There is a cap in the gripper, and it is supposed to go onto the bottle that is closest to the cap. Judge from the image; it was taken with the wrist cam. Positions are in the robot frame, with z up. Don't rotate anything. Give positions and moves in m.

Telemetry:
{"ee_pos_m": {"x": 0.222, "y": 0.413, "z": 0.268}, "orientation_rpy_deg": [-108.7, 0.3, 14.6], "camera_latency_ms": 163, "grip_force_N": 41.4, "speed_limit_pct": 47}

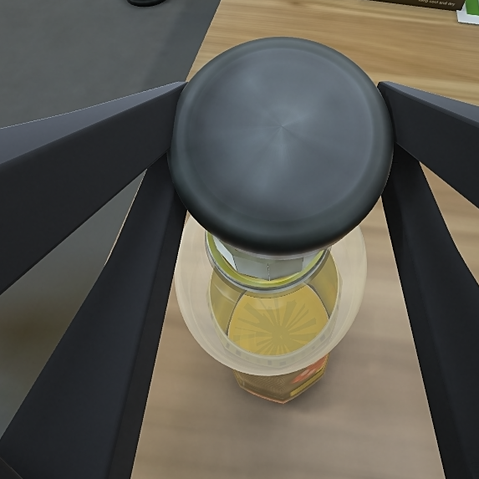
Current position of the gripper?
{"x": 0.222, "y": 0.413, "z": 0.268}
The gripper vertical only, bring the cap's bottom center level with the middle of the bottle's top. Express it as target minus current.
{"x": 0.000, "y": 0.000, "z": -0.029}
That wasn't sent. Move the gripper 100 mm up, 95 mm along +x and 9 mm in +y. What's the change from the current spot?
{"x": 0.095, "y": 0.009, "z": 0.100}
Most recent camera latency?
163 ms
